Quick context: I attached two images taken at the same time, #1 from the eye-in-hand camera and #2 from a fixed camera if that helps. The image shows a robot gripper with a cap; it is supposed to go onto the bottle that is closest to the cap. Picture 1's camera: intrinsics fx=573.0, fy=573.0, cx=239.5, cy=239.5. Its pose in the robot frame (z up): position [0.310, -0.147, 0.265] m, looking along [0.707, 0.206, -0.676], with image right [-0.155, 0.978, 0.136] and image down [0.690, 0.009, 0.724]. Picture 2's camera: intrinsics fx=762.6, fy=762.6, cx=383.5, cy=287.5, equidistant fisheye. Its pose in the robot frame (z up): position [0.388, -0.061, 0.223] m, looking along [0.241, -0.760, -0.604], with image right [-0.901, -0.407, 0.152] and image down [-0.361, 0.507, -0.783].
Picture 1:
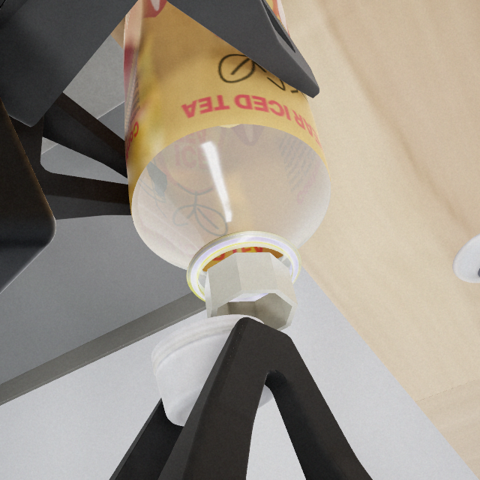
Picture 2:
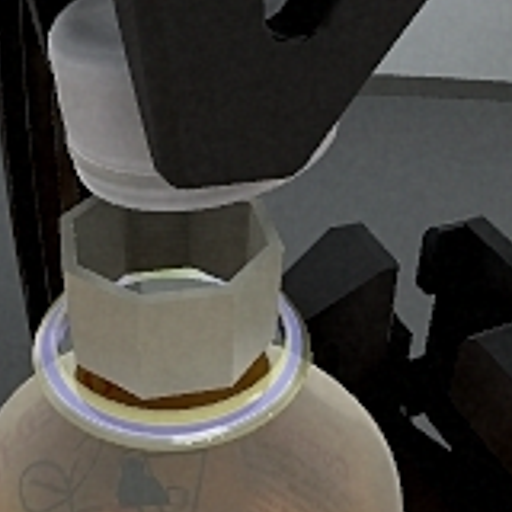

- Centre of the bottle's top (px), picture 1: [252, 316]
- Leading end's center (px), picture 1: [209, 344]
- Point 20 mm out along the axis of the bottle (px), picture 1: [265, 385]
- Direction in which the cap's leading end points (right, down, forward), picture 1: [-0.27, -0.79, 0.54]
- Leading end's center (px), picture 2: [204, 130]
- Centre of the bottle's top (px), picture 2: [168, 231]
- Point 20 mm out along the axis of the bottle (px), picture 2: [169, 46]
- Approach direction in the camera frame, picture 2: [-0.15, 0.78, 0.60]
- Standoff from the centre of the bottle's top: 5.8 mm
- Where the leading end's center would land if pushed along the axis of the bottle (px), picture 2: [203, 174]
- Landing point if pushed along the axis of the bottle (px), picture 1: [207, 326]
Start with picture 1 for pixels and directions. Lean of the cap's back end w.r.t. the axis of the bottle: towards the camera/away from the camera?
Away
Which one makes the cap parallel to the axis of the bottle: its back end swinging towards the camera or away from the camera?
Towards
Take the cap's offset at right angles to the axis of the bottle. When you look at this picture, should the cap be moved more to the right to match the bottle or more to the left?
right
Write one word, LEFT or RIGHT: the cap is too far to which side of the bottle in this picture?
LEFT
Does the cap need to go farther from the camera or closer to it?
Closer to the camera, by 1.0 mm.
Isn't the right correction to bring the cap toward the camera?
Yes
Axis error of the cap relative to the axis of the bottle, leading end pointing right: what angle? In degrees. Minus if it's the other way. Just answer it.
-7
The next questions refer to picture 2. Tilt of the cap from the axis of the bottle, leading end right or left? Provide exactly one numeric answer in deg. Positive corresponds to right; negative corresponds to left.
+11
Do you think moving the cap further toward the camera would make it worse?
No
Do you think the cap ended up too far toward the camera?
No
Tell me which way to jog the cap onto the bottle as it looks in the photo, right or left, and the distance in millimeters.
Left, 3.8 millimeters
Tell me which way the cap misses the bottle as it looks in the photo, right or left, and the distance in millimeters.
Right, 3.8 millimeters
